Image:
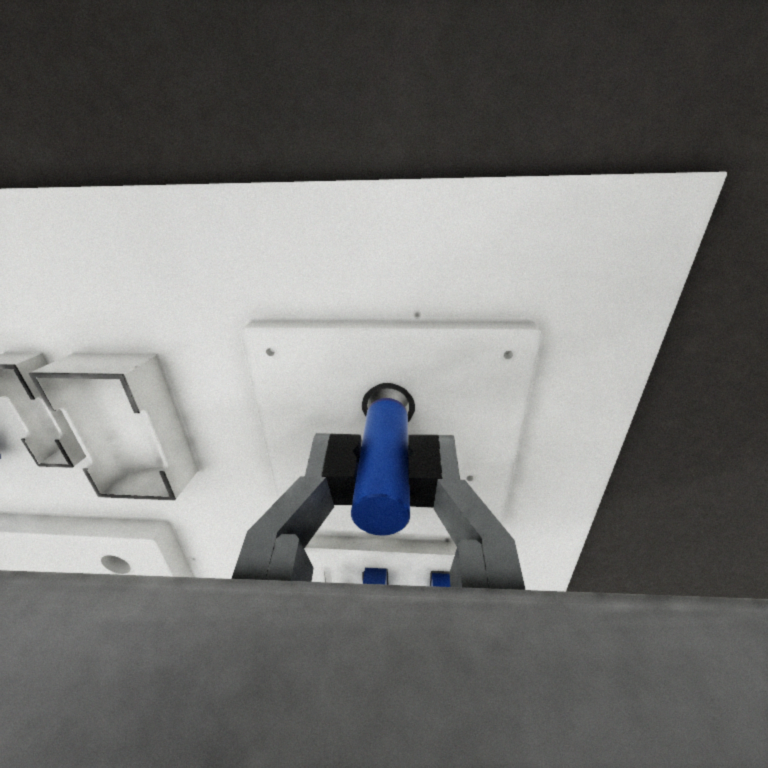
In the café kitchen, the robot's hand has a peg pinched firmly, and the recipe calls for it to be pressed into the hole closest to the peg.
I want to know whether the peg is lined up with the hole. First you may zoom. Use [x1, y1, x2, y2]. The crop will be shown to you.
[270, 370, 490, 590]
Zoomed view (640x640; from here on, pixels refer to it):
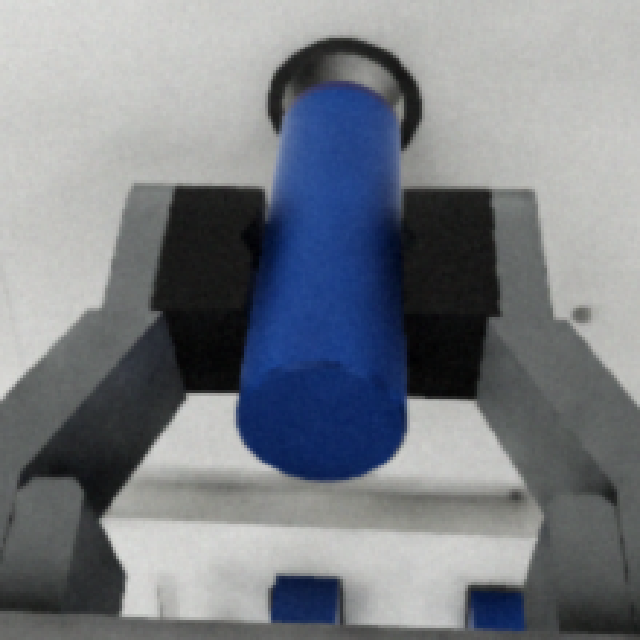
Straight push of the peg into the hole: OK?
Yes. It's lined up and straight, so slide it straight in.
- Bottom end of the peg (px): (341, 129)
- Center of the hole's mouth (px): (343, 106)
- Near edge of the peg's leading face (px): (346, 79)
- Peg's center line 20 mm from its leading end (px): (334, 223)
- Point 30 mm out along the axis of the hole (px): (327, 245)
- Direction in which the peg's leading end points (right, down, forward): [0.05, -0.48, 0.88]
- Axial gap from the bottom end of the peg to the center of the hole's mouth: 6 mm
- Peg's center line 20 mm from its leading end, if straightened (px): (330, 222)
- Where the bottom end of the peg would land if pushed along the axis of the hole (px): (343, 106)
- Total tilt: 1°
